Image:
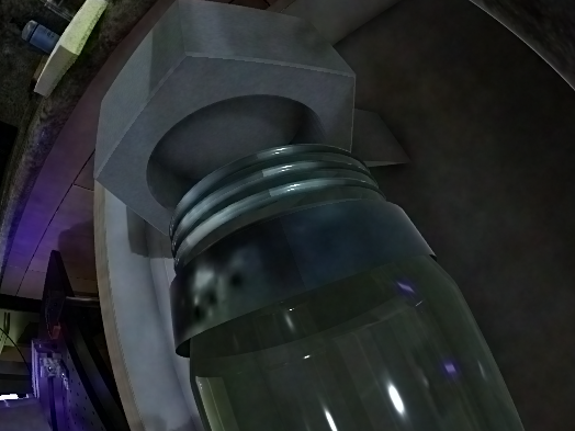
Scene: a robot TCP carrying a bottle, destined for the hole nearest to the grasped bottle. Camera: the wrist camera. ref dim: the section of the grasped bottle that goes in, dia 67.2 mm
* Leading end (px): [274, 218]
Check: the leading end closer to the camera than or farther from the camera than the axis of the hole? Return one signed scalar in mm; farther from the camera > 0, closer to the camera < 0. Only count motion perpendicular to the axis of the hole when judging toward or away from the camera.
-8
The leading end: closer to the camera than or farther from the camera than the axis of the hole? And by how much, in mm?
8 mm closer
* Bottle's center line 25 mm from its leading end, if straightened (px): [305, 296]
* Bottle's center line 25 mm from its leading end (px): [302, 296]
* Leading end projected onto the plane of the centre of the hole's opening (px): [250, 152]
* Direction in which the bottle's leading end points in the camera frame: [-0.34, -0.77, 0.55]
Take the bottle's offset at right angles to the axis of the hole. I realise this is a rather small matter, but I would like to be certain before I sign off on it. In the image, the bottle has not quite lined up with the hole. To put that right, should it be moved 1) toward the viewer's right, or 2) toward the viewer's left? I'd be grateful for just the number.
2
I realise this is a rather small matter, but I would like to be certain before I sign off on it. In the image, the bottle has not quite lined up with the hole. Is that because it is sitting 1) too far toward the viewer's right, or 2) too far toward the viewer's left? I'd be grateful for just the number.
1
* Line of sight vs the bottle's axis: 61 degrees
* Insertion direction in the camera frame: [-0.37, -0.79, 0.49]
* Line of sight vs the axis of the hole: 54 degrees
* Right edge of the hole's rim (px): [327, 140]
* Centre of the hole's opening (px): [240, 170]
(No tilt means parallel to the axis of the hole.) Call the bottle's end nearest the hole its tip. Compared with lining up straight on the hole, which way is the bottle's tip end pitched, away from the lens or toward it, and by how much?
Away from the lens, 4°
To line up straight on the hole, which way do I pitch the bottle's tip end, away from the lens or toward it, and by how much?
Toward the lens, 4°
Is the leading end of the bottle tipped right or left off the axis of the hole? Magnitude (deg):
1 degree right
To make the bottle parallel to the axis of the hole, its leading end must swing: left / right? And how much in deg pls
1 degree left
